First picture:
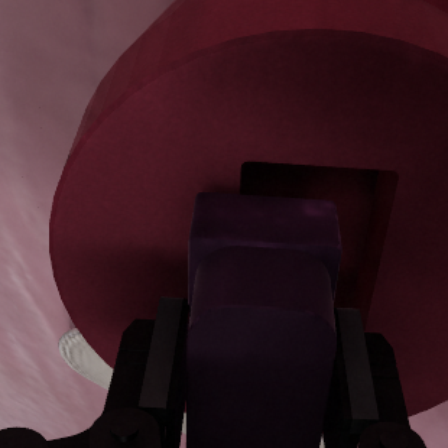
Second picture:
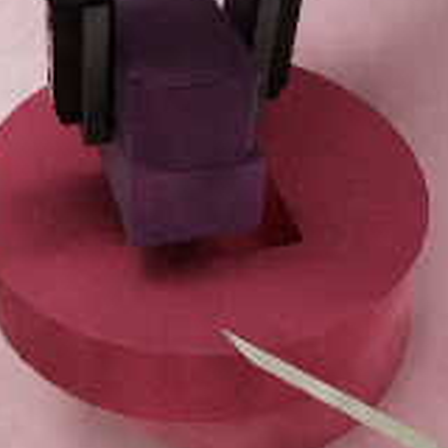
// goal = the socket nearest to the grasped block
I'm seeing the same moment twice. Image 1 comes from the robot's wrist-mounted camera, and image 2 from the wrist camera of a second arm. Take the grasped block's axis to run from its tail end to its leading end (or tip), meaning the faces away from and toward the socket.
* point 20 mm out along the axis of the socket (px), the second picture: (209, 109)
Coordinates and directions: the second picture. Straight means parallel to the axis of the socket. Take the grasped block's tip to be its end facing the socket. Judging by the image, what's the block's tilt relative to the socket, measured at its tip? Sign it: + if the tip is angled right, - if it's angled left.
2°
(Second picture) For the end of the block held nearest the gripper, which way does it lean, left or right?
left
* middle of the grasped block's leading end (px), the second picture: (166, 165)
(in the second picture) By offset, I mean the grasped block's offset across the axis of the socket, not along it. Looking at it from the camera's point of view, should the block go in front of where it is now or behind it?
behind
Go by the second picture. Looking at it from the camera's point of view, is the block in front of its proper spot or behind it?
front
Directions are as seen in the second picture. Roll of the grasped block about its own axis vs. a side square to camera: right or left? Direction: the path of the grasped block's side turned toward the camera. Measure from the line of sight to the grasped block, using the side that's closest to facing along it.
right
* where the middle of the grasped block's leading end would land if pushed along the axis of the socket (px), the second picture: (165, 186)
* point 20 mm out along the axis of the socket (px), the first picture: (307, 337)
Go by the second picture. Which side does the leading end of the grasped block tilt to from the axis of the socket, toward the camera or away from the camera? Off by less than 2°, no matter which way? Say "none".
toward
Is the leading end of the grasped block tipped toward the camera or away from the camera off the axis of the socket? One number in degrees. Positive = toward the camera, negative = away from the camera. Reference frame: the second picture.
6
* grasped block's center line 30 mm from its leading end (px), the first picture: (255, 393)
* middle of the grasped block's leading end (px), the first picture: (257, 309)
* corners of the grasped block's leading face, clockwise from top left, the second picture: (87, 115), (194, 100), (261, 227), (132, 249)
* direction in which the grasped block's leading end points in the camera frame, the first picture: [0.00, -0.62, 0.78]
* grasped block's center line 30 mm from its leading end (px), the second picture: (171, 61)
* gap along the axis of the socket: 7.0 mm
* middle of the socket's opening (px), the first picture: (305, 280)
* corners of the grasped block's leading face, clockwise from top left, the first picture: (195, 191), (337, 201), (307, 404), (191, 398)
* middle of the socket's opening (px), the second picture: (203, 169)
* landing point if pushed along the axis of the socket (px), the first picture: (257, 290)
